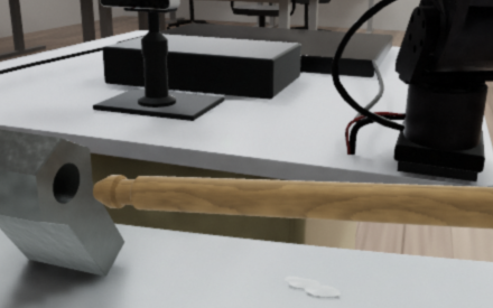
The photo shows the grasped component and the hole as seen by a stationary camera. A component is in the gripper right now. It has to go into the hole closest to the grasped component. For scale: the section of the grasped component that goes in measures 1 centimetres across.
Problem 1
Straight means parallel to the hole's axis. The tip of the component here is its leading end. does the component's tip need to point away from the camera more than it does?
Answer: no

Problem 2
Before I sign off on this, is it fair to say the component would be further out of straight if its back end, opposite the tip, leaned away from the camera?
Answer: No

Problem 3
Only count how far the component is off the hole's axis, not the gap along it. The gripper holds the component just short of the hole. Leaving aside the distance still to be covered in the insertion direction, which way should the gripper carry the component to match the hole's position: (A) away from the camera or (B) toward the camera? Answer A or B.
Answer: B

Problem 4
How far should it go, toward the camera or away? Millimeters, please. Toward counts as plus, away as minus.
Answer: +0.9 mm

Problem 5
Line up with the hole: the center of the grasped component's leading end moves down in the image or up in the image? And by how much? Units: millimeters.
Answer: 0.7 mm up

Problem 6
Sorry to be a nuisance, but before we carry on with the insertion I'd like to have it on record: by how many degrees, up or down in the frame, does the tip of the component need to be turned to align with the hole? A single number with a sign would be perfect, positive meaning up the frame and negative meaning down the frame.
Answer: +6°

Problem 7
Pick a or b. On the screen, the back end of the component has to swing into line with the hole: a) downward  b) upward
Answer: a

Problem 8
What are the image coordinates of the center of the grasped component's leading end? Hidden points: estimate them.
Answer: (98, 190)

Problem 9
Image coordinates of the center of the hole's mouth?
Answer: (66, 183)

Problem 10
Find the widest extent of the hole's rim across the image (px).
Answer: 42

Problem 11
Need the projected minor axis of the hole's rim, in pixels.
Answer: 26

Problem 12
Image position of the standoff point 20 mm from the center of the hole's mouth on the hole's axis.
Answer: (123, 192)

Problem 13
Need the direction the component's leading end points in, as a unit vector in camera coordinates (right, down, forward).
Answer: [-0.95, 0.00, 0.32]

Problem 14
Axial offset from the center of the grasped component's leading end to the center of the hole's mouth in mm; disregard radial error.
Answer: 11.0 mm

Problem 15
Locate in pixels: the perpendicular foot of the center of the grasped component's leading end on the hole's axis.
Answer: (97, 188)
